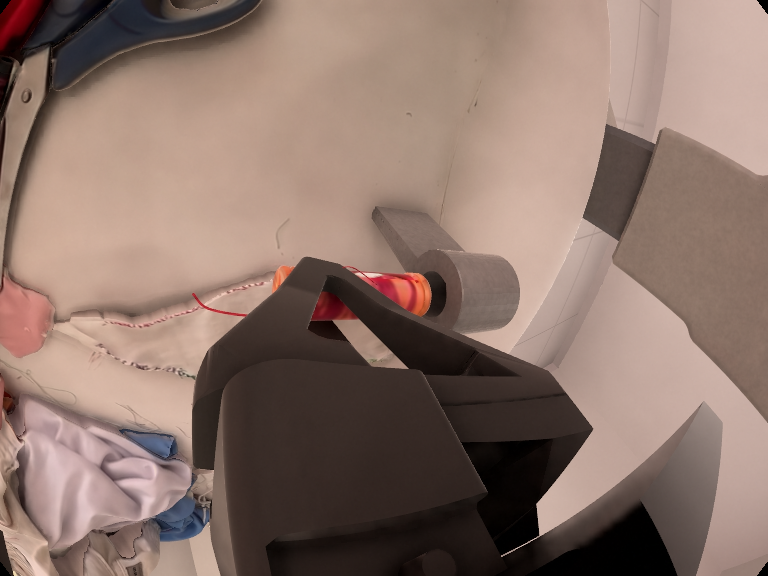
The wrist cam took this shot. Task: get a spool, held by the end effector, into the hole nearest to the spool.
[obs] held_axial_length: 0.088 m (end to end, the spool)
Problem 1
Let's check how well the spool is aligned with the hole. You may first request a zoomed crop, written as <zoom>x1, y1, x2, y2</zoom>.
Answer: <zoom>240, 190, 470, 420</zoom>
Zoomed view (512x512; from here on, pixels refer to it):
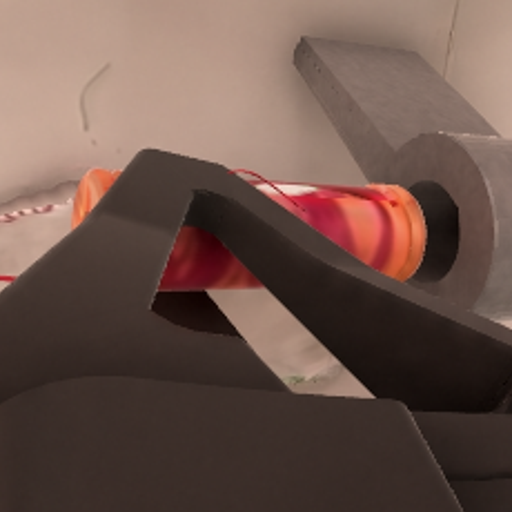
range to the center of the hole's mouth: 14.2 cm
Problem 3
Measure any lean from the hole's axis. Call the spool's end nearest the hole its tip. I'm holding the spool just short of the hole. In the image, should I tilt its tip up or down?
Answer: Up
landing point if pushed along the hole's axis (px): (425, 234)
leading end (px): (395, 235)
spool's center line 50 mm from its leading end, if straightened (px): (136, 241)
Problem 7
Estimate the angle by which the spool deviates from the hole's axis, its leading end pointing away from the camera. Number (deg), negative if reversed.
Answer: 5
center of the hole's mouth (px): (426, 231)
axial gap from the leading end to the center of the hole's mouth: 7.3 mm
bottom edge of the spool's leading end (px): (395, 285)
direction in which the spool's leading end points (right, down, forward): [0.82, 0.02, 0.57]
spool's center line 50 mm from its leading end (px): (145, 232)
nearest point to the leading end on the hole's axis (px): (396, 232)
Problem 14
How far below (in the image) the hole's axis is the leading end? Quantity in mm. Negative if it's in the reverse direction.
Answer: 0.6
